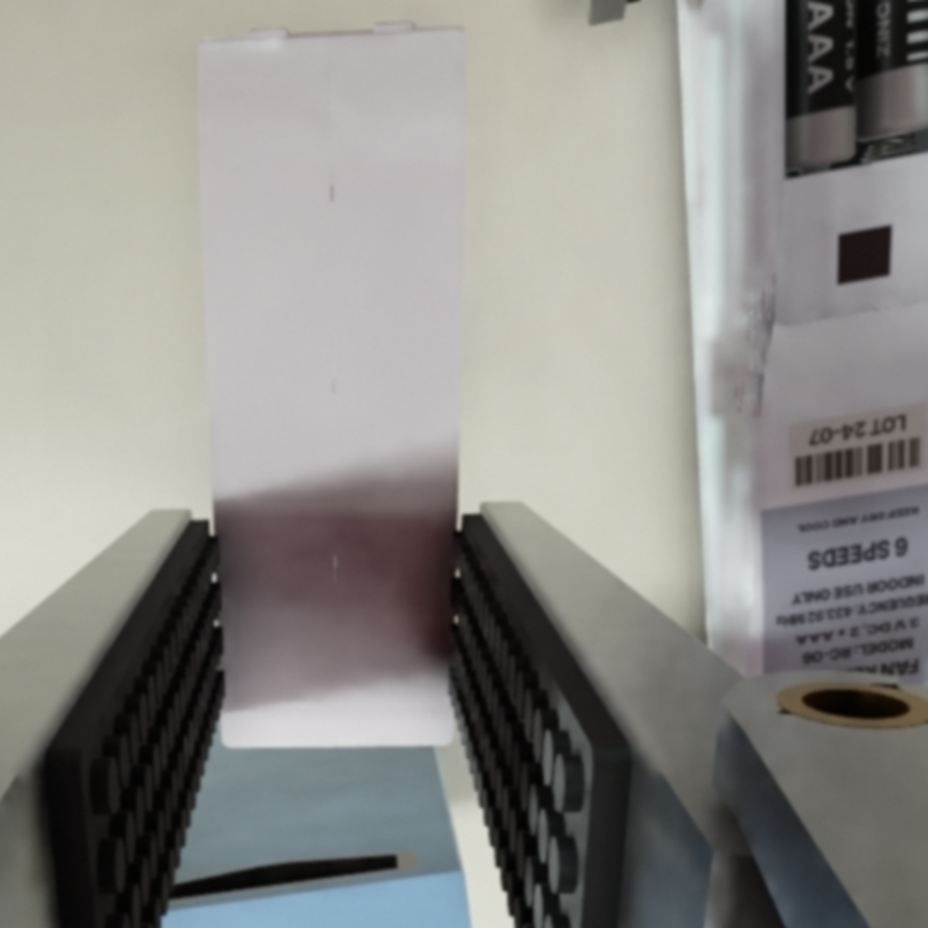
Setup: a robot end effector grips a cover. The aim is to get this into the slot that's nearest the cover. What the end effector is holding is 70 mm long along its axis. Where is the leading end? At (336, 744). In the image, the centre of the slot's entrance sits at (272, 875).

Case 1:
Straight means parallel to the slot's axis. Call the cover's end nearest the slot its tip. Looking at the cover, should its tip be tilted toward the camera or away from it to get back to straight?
away
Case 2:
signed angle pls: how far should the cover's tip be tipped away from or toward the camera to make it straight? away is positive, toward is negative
+4°
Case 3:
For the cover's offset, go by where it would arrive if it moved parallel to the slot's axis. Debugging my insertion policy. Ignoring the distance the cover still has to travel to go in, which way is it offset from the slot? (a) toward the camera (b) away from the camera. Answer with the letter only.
b
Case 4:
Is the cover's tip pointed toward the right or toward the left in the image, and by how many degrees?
Toward the left, 9°
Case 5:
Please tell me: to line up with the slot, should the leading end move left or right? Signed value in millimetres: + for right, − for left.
-9.6
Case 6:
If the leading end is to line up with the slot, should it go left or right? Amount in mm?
9.6 mm left
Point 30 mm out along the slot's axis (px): (221, 611)
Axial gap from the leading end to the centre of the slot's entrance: 12.4 mm
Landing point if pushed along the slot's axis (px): (353, 847)
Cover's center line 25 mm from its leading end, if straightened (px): (299, 517)
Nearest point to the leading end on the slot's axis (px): (252, 770)
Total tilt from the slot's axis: 9°
